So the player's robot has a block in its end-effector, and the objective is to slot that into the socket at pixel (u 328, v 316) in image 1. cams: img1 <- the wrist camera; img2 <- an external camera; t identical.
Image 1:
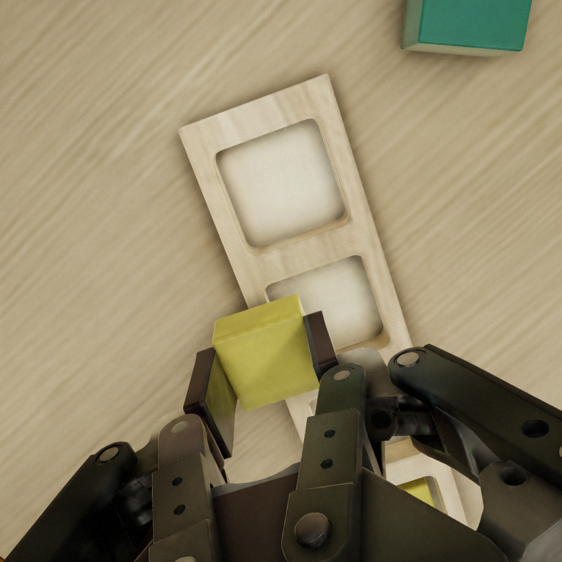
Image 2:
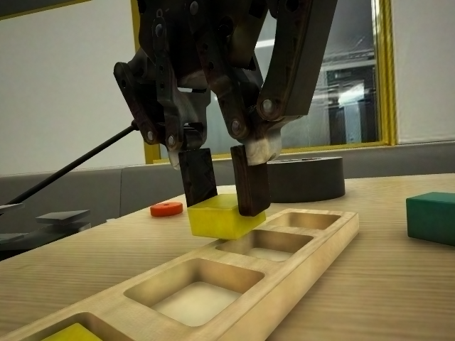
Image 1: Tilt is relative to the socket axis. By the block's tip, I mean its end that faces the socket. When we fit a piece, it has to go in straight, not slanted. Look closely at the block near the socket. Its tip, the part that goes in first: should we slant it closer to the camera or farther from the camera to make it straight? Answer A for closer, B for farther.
B
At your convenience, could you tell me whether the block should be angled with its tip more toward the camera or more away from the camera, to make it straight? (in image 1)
Away
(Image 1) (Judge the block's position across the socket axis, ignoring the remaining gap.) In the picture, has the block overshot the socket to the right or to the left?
It has overshot to the left.
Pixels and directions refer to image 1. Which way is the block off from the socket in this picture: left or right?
left
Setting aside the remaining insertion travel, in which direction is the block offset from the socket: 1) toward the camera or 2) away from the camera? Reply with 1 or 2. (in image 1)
2
